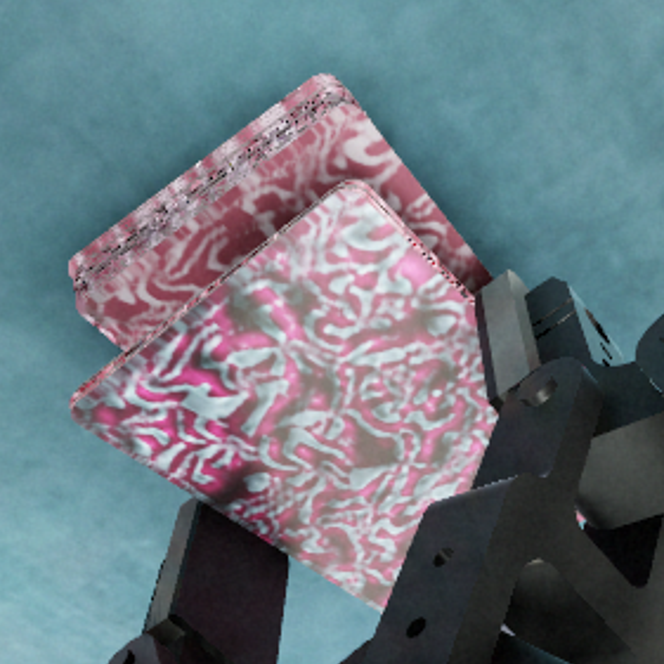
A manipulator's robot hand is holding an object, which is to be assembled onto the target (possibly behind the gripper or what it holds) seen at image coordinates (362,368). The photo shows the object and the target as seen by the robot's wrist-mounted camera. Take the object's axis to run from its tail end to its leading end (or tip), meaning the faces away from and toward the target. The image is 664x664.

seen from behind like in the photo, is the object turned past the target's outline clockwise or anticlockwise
anticlockwise
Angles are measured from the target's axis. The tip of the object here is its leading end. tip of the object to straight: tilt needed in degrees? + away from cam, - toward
+3°
